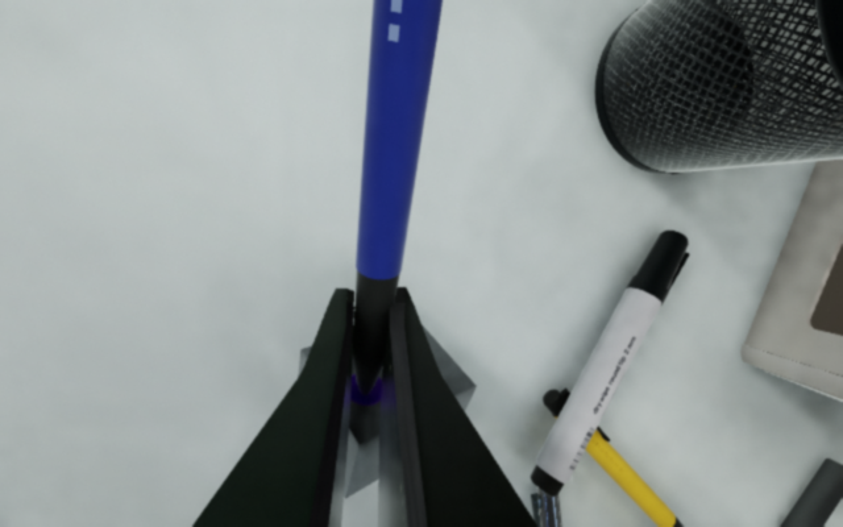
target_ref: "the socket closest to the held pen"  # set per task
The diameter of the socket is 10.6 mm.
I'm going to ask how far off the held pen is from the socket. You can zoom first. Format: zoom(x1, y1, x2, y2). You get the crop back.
zoom(280, 320, 430, 470)
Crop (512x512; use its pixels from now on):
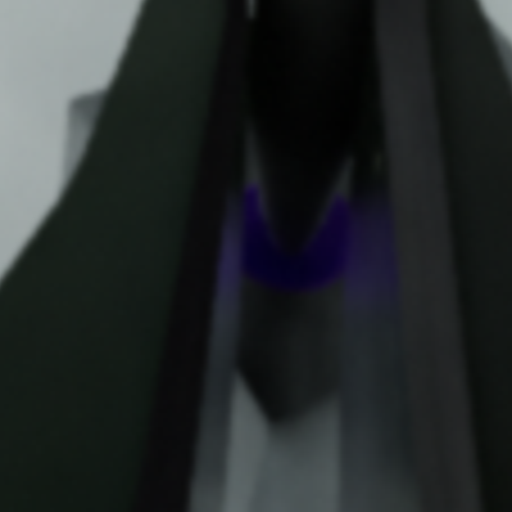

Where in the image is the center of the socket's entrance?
[291, 231]

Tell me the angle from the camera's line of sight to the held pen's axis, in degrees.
39

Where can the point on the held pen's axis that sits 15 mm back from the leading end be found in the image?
[305, 114]

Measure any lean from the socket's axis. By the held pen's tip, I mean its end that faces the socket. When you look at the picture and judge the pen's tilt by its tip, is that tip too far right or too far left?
The tip is too far right.

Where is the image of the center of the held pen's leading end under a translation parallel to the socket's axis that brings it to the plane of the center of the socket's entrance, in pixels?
[290, 247]

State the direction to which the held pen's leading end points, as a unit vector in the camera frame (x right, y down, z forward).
[-0.15, 0.82, 0.55]

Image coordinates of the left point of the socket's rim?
[228, 218]

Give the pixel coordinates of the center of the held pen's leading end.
[291, 242]

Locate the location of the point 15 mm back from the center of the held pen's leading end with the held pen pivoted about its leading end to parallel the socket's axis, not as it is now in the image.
[321, 118]

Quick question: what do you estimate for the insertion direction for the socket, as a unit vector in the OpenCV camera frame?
[-0.23, 0.80, 0.55]

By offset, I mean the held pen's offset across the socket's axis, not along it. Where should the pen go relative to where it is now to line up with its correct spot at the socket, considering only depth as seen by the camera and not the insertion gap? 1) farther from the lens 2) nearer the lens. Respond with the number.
1

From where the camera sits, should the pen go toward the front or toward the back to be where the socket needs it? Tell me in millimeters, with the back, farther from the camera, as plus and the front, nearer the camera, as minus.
+2 mm
